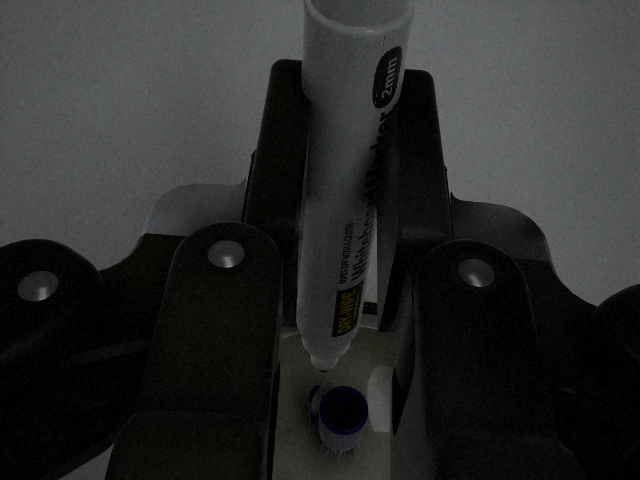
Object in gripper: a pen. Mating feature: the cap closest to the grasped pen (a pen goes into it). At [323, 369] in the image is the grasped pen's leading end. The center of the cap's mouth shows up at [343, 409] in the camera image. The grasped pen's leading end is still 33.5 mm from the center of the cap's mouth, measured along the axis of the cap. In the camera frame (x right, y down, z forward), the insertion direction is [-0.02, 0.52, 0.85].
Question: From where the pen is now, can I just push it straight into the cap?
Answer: Not yet. Tilt the pen's tail end 4 degrees nearer to the camera, pivoting on its leading end. Shift the pen 7 mm to the right. Then push it straight in.
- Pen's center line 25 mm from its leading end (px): [327, 326]
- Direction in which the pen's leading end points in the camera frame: [-0.04, 0.58, 0.81]
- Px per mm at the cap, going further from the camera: 3.1
